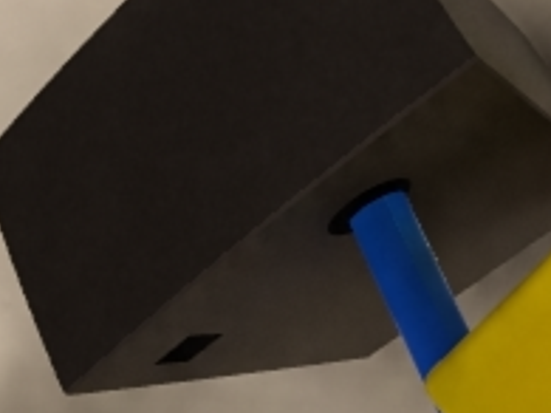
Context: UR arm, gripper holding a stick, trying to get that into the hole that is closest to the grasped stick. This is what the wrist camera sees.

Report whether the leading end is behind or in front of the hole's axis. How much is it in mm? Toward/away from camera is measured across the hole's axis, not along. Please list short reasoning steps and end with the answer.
Leading end at [376, 207], hole at [369, 207]
Gap along the axis ≈ 0.6 mm
Pushed straight in, it lands at [374, 203]
Its miss has a component of 1.1 px toward the viewer
Scale that way ≈ 2.62 px/mm
Offset = 1.1 / 2.62 = 0.4 mm
Answer: In front, 0.4 mm

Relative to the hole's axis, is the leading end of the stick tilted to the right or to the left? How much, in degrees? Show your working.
Leading end at [376, 207]
20 mm back along its center line: [445, 349]
If it were straight, that would be at [456, 341]
The difference has a component of 13.2 px to the left
At about 8.15 px/mm, that's 13.2 / 8.15 = 1.6 mm
Its back end leans asin(1.6 / 20) = 5° that way, so its leading end points to the right
Answer: Right, 5°
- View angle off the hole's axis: 70°
